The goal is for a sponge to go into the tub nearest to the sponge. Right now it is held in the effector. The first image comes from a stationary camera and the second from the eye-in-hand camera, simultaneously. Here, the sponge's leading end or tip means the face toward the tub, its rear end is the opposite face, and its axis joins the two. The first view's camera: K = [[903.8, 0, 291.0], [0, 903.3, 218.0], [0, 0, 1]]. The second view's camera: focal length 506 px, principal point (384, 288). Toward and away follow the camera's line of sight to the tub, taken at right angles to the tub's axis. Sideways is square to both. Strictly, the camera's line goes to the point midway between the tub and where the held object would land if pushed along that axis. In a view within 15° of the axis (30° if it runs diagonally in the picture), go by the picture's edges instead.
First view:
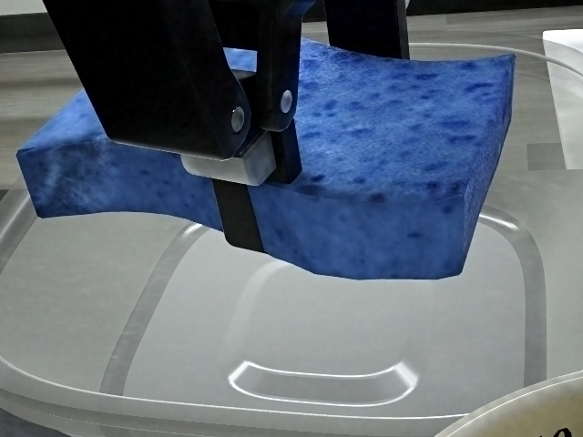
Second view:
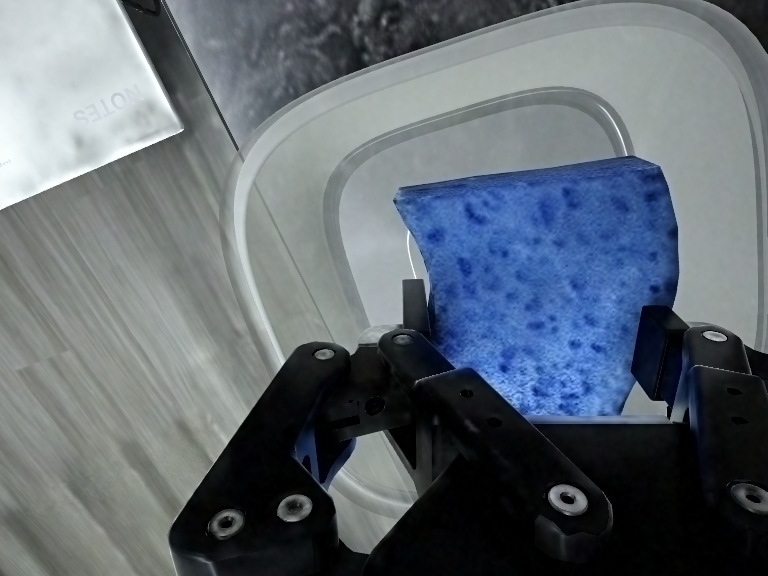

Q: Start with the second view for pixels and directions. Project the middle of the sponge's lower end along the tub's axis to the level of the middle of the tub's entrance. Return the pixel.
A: (514, 333)
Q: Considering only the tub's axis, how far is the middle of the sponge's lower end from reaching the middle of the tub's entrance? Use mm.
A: 4.1 mm
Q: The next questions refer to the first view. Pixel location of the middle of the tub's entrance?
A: (311, 182)
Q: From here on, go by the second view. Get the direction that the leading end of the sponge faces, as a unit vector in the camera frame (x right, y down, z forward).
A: [0.06, -0.40, 0.91]
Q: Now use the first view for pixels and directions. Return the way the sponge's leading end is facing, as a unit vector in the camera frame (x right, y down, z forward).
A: [0.13, 0.80, 0.59]
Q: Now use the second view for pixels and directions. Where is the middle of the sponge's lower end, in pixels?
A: (516, 339)
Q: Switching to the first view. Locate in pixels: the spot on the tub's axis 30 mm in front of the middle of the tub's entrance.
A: (299, 87)
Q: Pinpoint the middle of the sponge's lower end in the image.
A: (281, 171)
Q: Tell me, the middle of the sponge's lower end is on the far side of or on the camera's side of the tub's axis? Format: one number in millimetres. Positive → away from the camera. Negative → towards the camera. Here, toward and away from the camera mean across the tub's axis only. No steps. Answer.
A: 1.5
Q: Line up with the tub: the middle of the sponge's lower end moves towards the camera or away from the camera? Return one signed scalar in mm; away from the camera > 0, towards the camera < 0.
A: -1.5
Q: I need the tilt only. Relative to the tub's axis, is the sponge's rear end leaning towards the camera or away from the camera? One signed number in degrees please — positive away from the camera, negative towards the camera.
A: 1
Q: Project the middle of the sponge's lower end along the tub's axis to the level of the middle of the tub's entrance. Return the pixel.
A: (283, 183)
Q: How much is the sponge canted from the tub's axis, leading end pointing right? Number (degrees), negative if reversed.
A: 0
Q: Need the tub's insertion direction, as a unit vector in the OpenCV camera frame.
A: [0.12, 0.79, 0.60]
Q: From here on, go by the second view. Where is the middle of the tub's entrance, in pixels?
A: (507, 314)
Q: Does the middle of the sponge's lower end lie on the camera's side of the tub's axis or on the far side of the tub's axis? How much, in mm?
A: far side, 8.1 mm
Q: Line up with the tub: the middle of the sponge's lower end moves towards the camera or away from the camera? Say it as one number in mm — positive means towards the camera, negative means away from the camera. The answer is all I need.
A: 8.1
